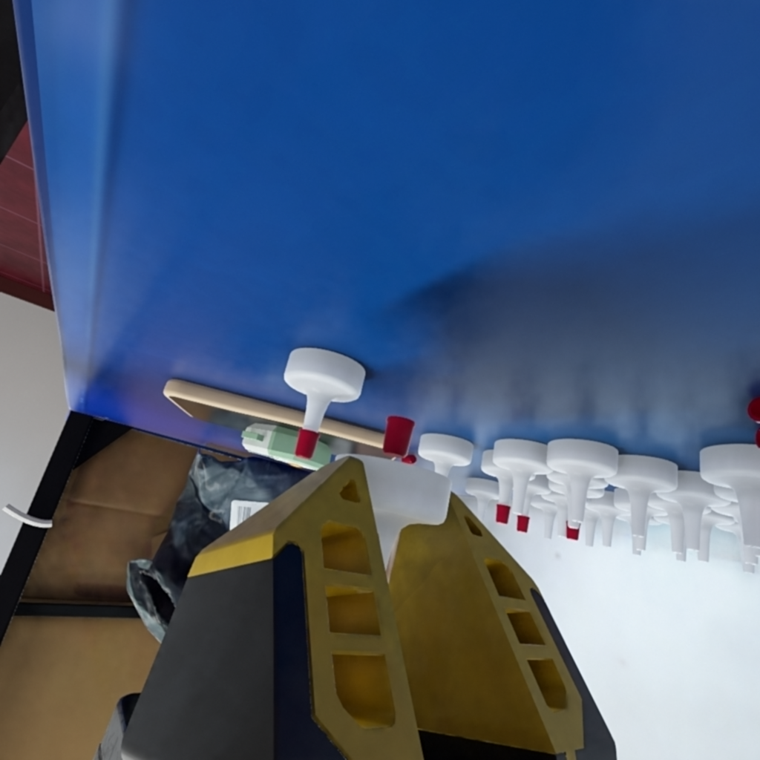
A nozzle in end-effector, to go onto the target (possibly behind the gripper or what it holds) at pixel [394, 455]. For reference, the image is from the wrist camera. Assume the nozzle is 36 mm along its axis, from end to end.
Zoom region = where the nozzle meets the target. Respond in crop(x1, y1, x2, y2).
crop(290, 360, 480, 550)
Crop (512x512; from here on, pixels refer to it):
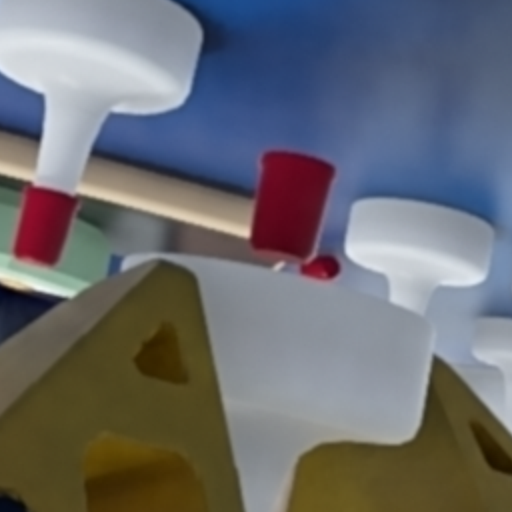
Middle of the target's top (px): (279, 257)
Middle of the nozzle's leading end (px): (278, 295)
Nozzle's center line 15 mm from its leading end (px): (246, 447)
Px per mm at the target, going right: 9.5
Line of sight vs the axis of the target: 80°
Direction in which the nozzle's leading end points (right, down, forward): [0.22, -0.92, 0.32]
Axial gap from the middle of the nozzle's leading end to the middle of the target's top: 4 mm
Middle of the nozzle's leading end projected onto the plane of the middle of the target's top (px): (286, 252)
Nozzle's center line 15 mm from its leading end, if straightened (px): (247, 447)

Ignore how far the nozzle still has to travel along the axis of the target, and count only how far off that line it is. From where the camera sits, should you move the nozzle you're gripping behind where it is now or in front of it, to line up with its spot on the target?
Behind

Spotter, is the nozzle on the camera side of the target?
Yes

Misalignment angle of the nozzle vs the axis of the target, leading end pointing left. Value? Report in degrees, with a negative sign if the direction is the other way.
0

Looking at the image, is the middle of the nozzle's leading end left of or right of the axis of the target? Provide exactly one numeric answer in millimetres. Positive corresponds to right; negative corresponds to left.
1

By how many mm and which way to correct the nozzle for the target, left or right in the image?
1 mm left
